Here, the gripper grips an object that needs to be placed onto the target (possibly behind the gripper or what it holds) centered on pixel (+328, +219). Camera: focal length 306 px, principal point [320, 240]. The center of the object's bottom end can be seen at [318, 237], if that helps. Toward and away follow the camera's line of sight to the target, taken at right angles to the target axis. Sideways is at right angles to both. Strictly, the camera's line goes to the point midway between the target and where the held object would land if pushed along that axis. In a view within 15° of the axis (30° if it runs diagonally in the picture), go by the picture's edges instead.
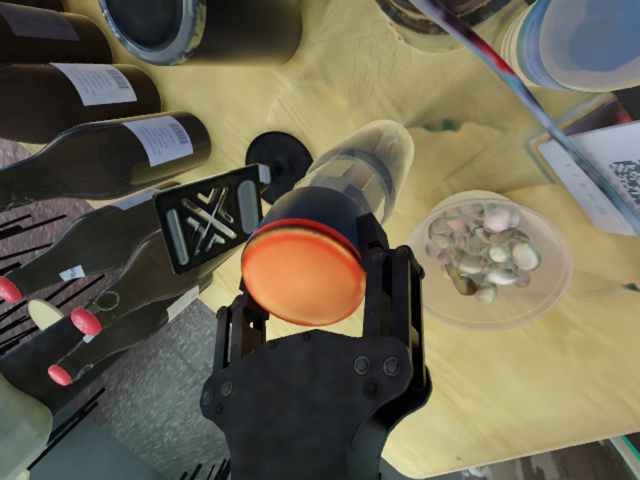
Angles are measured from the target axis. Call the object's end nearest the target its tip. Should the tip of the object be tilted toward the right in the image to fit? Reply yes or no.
yes

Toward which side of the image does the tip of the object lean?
Left

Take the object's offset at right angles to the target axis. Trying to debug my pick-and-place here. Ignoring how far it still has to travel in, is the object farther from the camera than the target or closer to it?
Farther

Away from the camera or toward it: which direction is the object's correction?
Toward the camera.
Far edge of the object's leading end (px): [292, 270]
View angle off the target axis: 30°
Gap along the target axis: 11.3 mm
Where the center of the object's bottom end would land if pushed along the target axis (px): [325, 228]
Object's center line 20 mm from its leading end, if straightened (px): [305, 254]
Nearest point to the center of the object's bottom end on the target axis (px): [322, 227]
